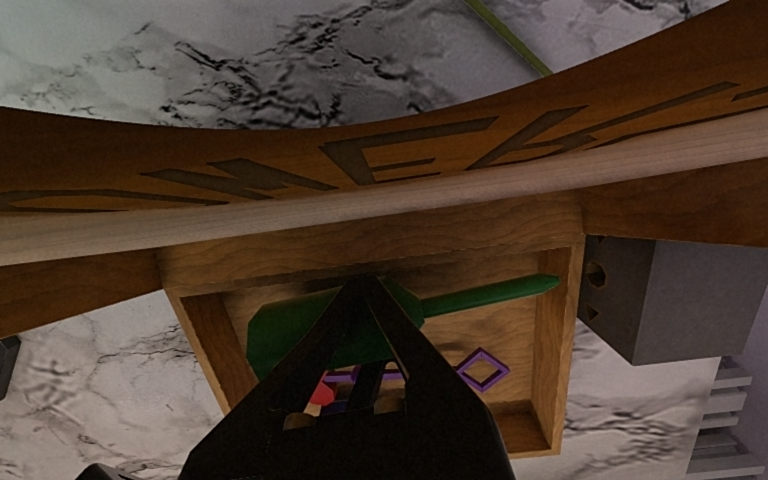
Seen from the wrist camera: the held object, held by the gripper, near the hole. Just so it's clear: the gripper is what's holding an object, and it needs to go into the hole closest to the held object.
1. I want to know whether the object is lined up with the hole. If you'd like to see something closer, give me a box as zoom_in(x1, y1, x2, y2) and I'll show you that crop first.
zoom_in(470, 190, 660, 380)
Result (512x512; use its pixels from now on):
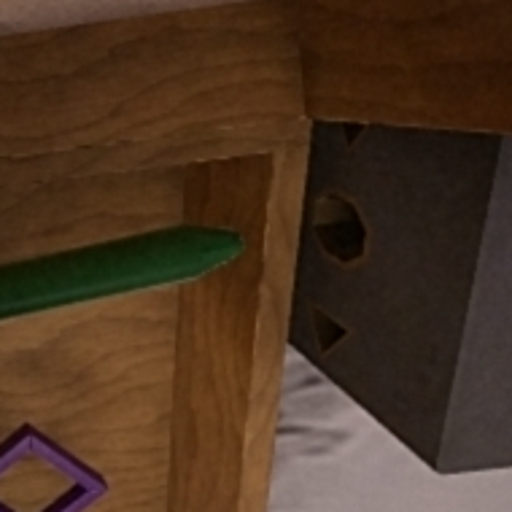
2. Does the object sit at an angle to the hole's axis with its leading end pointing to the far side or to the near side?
Near side
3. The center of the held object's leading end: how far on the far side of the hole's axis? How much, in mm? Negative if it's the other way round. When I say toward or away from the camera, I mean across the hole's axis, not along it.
-4.8
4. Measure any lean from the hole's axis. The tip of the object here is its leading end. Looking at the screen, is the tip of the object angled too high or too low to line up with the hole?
Too high
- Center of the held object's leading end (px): (237, 240)
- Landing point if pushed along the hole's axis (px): (358, 224)
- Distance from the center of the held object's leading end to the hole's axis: 4.8 mm
